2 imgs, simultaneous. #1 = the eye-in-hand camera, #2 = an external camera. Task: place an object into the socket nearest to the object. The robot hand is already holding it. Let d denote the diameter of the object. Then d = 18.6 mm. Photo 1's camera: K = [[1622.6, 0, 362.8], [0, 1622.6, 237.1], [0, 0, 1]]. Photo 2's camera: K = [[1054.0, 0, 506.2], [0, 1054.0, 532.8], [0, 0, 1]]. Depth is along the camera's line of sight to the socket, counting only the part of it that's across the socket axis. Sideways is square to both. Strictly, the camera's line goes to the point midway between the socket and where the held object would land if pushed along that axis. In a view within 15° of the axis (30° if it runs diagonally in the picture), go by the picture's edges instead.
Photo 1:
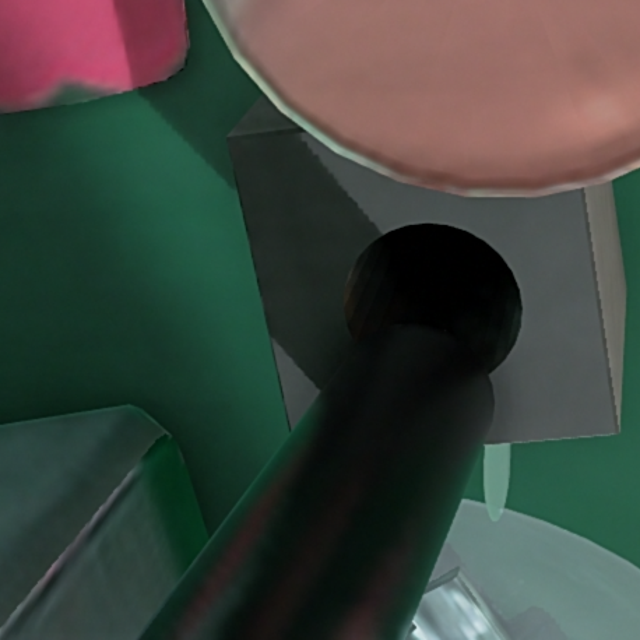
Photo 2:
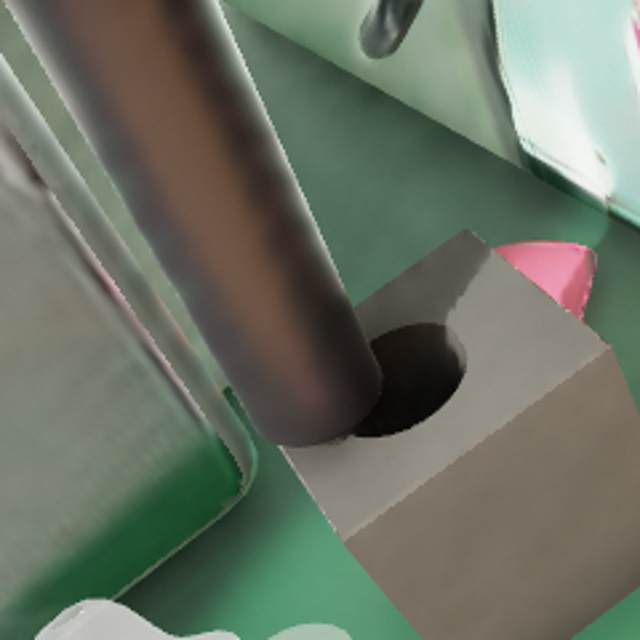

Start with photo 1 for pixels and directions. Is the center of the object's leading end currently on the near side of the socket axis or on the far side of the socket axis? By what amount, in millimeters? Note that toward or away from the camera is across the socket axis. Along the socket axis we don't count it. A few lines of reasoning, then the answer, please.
Photo 1: leading end at (416, 397), socket at (432, 308)
Photo 2: leading end at (319, 402), socket at (397, 378)
Let g be the gap along the axis, d the offset away from photo 1's camera, and s the offset to the right in photo 1
s ≈ 1.4 mm
In photo 1 it looks 10.5 mm out along the axis: 0.41 g + 0.91 d - 0.01 s = 10.5
In photo 2 it looks 2.8 mm out along the axis: 0.79 g + 0.21 d - 0.58 s = 2.8
Solving: g = 1.7 mm, d = 10.8 mm
=> far side, 10.8 mm

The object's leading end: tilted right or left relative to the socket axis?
right

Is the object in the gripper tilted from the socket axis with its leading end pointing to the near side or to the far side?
far side
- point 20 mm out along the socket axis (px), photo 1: (407, 382)
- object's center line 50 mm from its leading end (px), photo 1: (313, 579)
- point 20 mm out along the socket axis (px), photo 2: (326, 266)
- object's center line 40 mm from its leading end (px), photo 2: (179, 128)
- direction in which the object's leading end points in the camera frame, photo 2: [0.25, 0.65, 0.71]
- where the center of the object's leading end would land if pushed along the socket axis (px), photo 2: (325, 410)
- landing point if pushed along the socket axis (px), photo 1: (418, 391)
